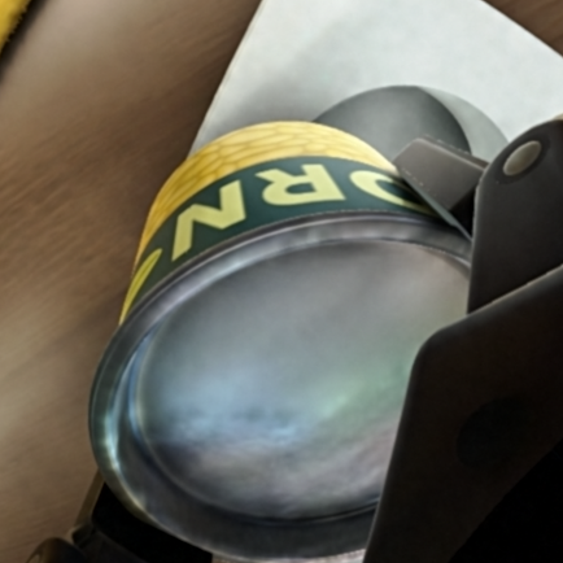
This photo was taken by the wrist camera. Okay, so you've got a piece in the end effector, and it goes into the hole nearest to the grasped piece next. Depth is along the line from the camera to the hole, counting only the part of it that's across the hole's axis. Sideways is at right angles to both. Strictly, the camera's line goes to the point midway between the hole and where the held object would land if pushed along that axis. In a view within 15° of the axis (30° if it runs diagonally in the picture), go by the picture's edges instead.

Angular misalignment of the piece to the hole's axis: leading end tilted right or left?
Left

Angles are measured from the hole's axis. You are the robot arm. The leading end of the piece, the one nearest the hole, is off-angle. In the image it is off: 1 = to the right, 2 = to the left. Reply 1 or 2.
2

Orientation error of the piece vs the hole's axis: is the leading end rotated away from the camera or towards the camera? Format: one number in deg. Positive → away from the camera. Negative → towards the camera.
-6

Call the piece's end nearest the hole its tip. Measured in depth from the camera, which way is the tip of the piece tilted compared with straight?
Toward the camera

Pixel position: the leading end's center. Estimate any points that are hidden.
(284, 261)

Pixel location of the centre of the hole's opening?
(403, 224)

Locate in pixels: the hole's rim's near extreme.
(350, 96)

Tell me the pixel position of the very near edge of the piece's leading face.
(220, 136)

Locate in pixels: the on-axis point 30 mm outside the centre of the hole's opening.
(445, 277)

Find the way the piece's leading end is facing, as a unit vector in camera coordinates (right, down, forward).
[-0.14, -0.42, 0.90]

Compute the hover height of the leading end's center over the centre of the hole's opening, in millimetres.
4

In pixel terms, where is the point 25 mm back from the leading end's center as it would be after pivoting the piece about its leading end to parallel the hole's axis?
(291, 313)

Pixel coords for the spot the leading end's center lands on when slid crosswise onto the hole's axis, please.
(407, 229)

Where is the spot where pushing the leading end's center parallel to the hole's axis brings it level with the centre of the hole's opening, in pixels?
(283, 255)

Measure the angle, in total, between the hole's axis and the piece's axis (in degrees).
6
